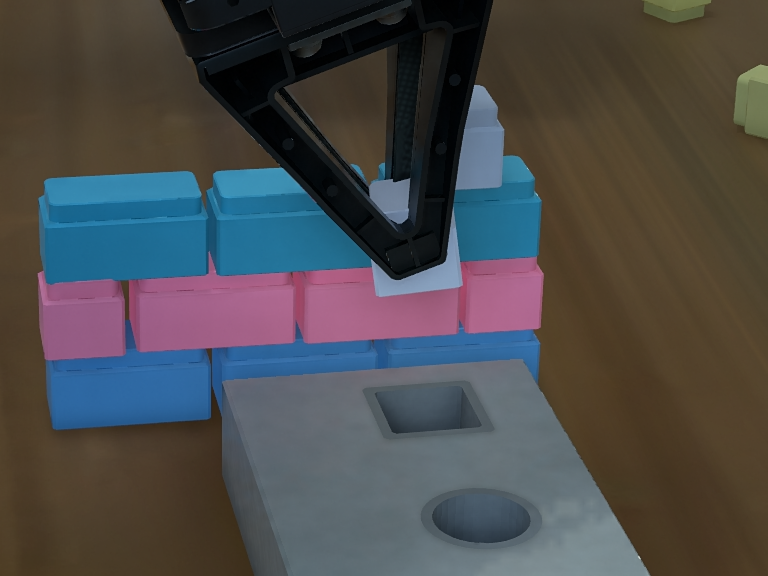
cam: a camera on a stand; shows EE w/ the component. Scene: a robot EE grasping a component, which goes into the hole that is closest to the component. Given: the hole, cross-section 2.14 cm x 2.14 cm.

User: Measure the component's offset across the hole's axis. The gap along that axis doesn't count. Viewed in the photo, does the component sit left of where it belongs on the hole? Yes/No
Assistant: Yes
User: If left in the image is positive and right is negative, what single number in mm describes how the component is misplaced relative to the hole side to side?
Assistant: +3 mm
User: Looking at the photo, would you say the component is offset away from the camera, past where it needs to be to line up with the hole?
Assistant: Yes
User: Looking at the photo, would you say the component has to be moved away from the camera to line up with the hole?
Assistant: No
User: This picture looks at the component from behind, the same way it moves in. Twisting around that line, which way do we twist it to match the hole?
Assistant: Counterclockwise.
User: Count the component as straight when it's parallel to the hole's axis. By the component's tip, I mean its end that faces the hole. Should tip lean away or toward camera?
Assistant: toward
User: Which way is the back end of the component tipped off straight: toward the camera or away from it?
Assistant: The back end is tipped toward the camera.
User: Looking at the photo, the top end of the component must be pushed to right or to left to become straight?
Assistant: right
